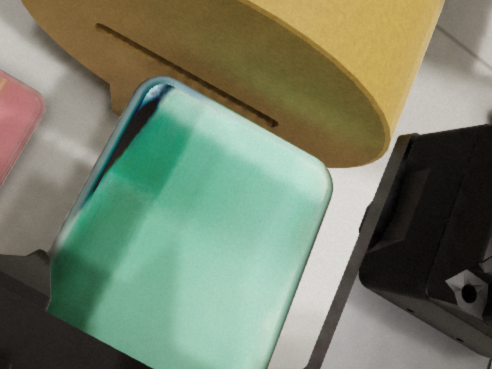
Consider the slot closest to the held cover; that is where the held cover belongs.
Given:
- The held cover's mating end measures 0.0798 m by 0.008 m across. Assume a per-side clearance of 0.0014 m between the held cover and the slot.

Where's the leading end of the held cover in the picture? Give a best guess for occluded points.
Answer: [244, 119]
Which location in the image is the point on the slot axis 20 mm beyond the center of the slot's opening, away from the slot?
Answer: [164, 120]
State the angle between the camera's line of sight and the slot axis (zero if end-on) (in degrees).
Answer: 72
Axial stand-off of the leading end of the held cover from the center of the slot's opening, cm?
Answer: 1.01 cm
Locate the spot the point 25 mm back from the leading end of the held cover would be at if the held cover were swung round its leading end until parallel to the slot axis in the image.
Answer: [215, 181]
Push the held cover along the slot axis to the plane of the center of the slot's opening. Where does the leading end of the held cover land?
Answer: [256, 95]
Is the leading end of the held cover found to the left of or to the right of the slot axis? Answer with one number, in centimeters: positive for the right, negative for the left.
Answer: 2.64
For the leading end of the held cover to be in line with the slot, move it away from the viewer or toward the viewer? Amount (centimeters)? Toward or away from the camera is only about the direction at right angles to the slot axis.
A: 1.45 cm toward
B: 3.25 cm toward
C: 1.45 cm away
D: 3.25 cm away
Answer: C
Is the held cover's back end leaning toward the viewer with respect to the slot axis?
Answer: yes
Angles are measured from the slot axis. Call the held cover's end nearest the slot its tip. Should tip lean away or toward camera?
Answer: toward
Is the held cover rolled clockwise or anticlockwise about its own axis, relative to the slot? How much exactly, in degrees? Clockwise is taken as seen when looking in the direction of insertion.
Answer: 1 degree anticlockwise
